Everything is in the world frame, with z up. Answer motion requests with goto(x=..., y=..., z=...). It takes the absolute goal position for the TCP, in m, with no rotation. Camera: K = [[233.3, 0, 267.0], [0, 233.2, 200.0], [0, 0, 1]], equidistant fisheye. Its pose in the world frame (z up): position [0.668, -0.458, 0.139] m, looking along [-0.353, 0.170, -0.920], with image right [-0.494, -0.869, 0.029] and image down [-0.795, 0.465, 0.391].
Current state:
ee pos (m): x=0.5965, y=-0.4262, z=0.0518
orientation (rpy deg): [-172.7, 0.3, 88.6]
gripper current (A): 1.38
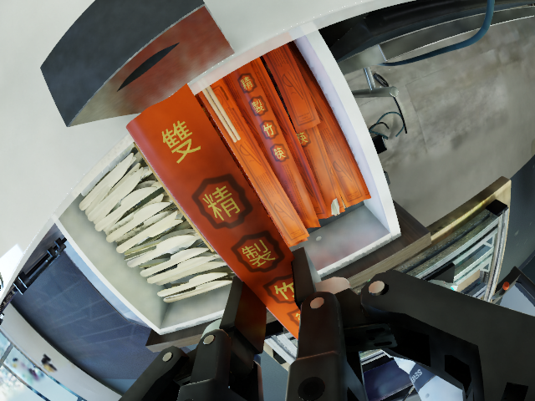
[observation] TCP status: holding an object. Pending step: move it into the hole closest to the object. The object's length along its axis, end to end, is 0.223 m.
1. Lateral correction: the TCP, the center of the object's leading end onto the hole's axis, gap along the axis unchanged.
goto(x=0.5965, y=-0.4294, z=0.0472)

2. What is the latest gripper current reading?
1.38 A
